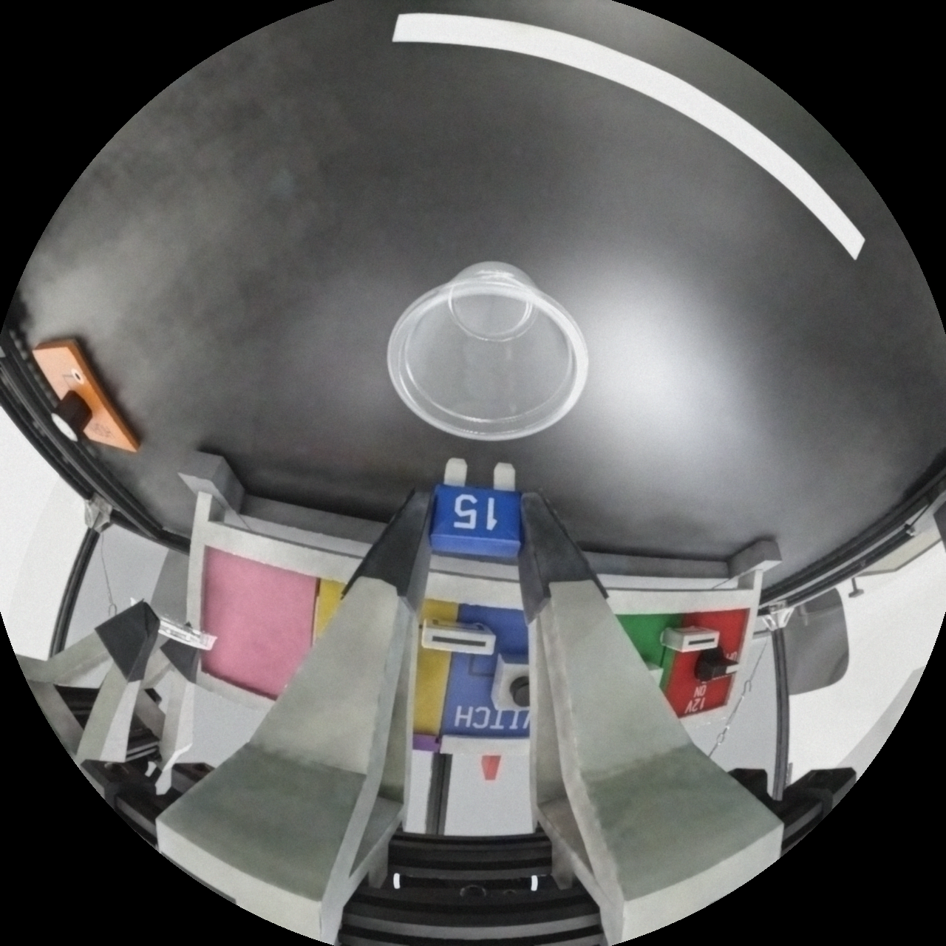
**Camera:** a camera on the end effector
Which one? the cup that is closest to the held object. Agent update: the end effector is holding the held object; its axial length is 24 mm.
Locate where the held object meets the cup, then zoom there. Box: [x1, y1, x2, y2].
[190, 130, 670, 610]
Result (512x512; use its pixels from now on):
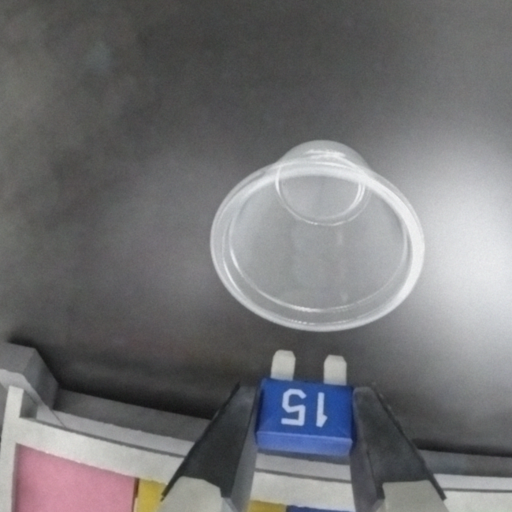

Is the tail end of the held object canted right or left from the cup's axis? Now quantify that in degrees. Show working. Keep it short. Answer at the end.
Leading end at (310, 353)
20 mm back along its center line: (304, 429)
If it were straight, that would be at (303, 429)
The difference has a component of 0.8 px right
At about 4.81 px/mm, that's 0.8 / 4.81 = 0.2 mm
Its tail end leans asin(0.2 / 20) = 1° that way, so its leading end points left
Answer: right, 1°

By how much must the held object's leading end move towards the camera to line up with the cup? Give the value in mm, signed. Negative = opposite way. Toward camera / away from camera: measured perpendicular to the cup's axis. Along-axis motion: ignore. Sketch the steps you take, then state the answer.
Leading end at (310, 353), cup at (316, 261)
Gap along the axis ≈ 5.2 mm
Pushed straight in, it lands at (311, 336)
Its miss has a component of 74.5 px away from the camera
Scale that way ≈ 3.19 px/mm
Offset = 74.5 / 3.19 = 23.4 mm
Answer: +23.4

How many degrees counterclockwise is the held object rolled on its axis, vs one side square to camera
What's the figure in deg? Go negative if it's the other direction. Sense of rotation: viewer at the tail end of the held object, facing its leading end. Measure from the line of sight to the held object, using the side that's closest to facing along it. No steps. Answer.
-2

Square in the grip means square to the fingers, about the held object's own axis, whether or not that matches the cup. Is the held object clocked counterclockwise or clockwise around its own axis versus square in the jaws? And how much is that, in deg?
clockwise, 3°

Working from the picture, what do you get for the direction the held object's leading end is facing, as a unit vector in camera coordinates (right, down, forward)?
[0.08, -0.81, 0.58]

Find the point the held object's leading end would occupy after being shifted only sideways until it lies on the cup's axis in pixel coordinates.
(314, 278)

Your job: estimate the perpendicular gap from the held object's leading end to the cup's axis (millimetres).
23.4 mm
